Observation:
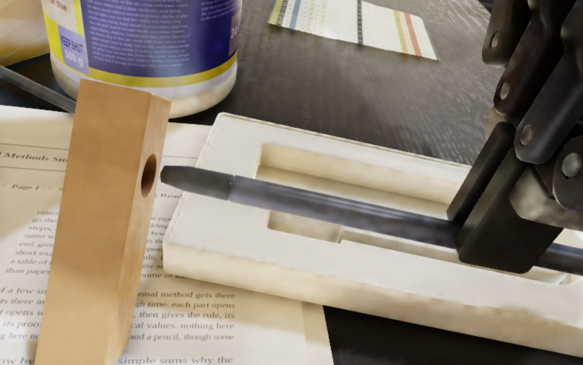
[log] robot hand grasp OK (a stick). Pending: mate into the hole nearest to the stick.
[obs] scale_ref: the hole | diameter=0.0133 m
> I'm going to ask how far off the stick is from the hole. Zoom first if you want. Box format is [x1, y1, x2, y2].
[110, 100, 260, 250]
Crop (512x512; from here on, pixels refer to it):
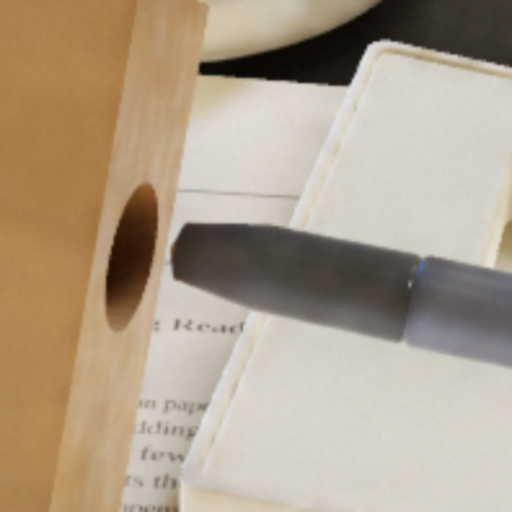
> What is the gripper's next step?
It's lined up and straight, so guide it straight in.
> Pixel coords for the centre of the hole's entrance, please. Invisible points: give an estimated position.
x=132, y=257
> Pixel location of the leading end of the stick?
x=169, y=248
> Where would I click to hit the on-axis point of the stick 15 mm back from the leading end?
x=340, y=284
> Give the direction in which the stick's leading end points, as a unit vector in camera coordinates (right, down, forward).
[-0.98, -0.21, -0.05]
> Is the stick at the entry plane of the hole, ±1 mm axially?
No
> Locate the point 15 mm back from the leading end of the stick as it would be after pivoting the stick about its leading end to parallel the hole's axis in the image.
x=340, y=282
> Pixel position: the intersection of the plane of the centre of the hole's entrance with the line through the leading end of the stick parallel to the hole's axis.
x=133, y=241
